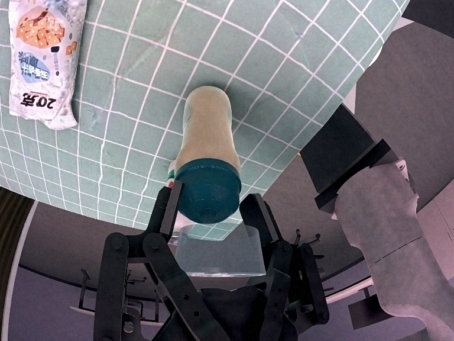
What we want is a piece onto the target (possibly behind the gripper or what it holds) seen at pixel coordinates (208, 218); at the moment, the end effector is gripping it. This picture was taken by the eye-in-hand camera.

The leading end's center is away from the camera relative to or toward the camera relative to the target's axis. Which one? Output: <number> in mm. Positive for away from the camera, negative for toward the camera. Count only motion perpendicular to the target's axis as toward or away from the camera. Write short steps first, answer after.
Leading end at (219, 233), target at (208, 218)
Gap along the axis ≈ 10.7 mm
Pushed straight on, it lands at (218, 218)
Its miss has a component of 0.0 px away from the camera
Scale that way ≈ 0.82 px/mm
Offset = 0.0 / 0.82 = 0.0 mm
=> 0.0
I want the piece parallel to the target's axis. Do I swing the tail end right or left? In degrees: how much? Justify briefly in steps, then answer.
Leading end at (219, 233)
20 mm back along its center line: (218, 265)
If it were straight, that would be at (221, 263)
The difference has a component of 2.2 px left
At about 1.75 px/mm, that's 2.2 / 1.75 = 1.3 mm
Its tail end leans asin(1.3 / 20) = 4° that way, so its leading end points right
=> Right, 4 deg
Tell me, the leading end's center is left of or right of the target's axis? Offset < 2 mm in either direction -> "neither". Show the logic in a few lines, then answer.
Leading end at (219, 233), target at (208, 218)
Gap along the axis ≈ 10.7 mm
Pushed straight on, it lands at (218, 218)
Its miss has a component of 10.0 px right
Scale that way ≈ 1.57 px/mm
Offset = 10.0 / 1.57 = 6.4 mm
=> Right
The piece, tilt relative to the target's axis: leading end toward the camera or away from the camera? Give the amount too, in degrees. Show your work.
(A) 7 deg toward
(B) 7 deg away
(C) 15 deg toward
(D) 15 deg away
If it were straight, the piece would be seen about 62° from end-on
It's seen about 77° from end-on
Its tail end leans 77 - 62 = 15° away from the camera, so its leading end points toward the camera
=> C
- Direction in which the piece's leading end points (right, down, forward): [-0.01, -0.87, 0.49]
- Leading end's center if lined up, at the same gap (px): (208, 233)
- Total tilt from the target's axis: 15 deg
